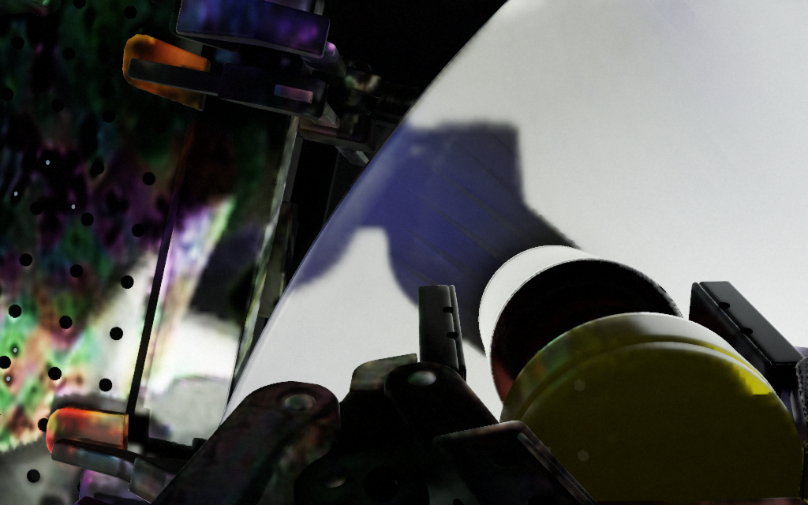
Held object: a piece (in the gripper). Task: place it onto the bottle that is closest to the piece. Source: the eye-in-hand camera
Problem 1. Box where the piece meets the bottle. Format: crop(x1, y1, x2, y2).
crop(378, 75, 808, 505)
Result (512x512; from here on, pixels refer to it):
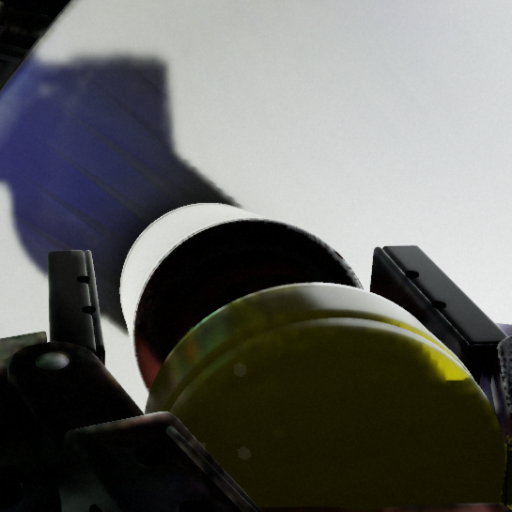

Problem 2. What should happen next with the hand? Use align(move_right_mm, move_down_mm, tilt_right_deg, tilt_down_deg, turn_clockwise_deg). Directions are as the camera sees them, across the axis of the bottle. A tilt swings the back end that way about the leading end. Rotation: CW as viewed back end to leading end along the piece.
align(7.9, 3.3, -3, -16, 0)

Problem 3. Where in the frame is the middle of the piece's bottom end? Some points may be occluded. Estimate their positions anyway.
(299, 426)

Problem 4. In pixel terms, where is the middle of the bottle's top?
(275, 361)

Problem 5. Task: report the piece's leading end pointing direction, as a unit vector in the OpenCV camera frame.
[0.00, -0.32, 0.95]

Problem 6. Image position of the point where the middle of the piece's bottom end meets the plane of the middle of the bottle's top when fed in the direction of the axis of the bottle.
(232, 343)
